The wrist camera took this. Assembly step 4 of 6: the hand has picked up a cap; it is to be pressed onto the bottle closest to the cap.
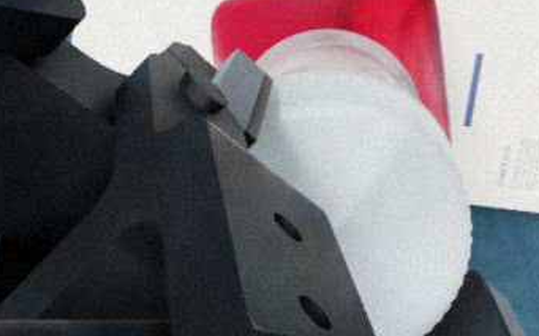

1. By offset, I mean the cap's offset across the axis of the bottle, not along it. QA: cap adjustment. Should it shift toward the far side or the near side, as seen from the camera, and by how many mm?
Far side, 2.6 mm

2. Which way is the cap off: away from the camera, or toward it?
toward

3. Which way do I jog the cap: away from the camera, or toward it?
away

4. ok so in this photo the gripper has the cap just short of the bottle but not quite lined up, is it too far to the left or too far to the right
too far to the right

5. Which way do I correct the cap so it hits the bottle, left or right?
left
